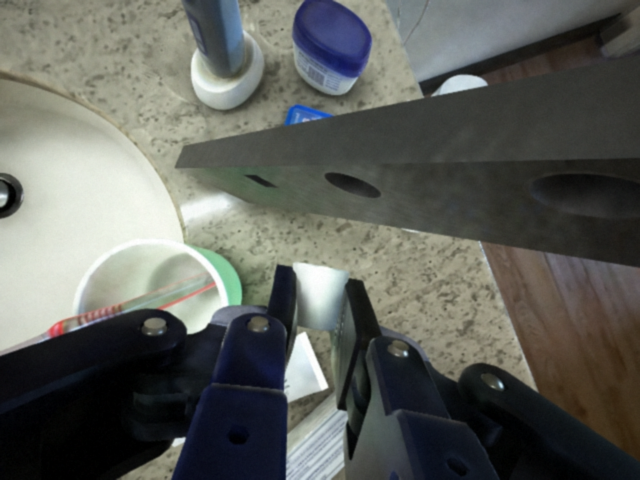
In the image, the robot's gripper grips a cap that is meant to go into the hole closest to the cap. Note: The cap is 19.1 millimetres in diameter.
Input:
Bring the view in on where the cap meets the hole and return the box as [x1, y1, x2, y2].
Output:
[200, 110, 460, 370]
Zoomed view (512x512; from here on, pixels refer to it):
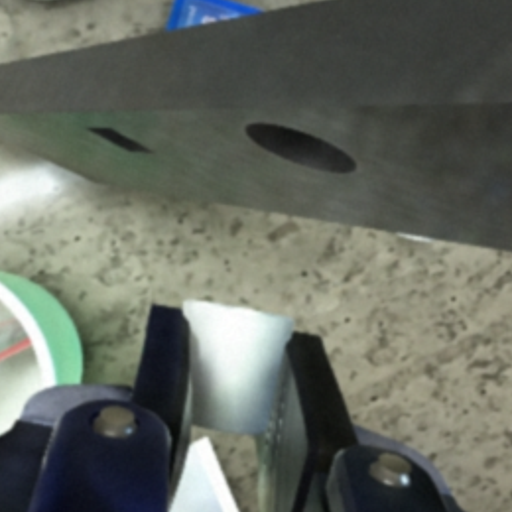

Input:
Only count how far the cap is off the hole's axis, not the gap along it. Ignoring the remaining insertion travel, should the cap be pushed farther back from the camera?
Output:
No.

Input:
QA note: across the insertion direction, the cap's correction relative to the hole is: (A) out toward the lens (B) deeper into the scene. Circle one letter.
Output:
A

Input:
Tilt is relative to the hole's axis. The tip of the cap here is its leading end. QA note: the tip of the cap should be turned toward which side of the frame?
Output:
Right

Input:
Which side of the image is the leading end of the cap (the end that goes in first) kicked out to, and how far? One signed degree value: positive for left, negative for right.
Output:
10.4°
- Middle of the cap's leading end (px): [239, 309]
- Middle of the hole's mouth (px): [300, 149]
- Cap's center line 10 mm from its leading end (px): [229, 368]
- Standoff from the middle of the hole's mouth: 28.5 mm
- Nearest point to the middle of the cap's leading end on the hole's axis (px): [240, 309]
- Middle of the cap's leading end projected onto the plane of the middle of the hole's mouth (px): [298, 153]
